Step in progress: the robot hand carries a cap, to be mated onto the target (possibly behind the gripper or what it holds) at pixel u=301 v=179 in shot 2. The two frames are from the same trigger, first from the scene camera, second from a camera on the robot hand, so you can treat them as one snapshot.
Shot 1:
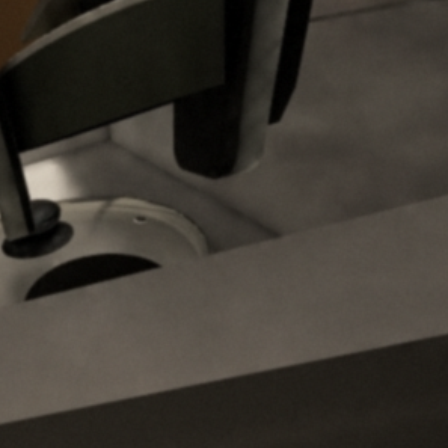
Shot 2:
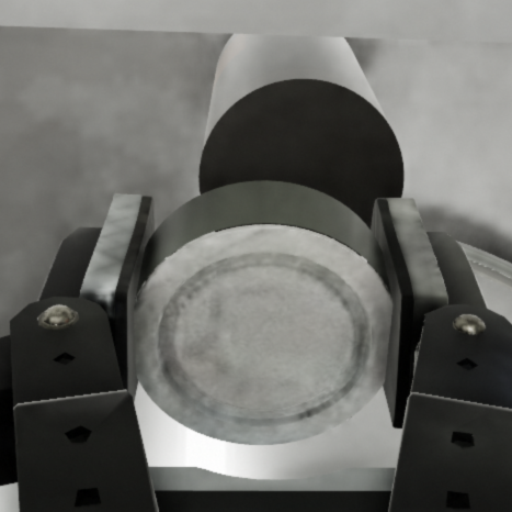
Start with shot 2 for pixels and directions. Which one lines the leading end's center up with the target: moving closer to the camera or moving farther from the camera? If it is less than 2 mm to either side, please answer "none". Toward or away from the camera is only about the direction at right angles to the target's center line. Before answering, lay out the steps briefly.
Shot 2: leading end at (262, 290), target at (301, 179)
Shot 1: leading end at (105, 124), target at (95, 294)
Let g be the gap along the axis, d the offset away from shot 2's camera, and s the offset to the right in shot 2
s ≈ -8.6 mm
In shot 2 it looks 16.4 mm out along the axis: 0.31 g + 0.95 d + 0.07 s = 16.4
In shot 1 it looks 34.2 mm out along the axis: 0.78 g + 0.6 d - 0.18 s = 34.2
Solving: g = 37.5 mm, d = 5.7 mm
Answer: Closer
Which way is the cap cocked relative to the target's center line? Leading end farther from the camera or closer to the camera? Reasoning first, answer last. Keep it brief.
Leading end at (262, 290)
10 mm back along its center line: (263, 330)
If it were straight, that would be at (263, 318)
The difference has a component of 12.7 px farther from the camera
At about 6.14 px/mm, that's 12.7 / 6.14 = 2.1 mm
Its rear end leans asin(2.1 / 10) = 12° that way, so its leading end points closer to the camera
Answer: Closer
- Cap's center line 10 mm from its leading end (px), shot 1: (96, 66)
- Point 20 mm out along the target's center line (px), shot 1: (85, 225)
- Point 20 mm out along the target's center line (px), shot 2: (307, 214)
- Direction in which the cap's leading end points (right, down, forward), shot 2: [-0.04, -0.42, 0.91]
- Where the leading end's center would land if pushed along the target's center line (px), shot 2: (260, 209)
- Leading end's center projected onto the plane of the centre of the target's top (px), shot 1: (117, 273)
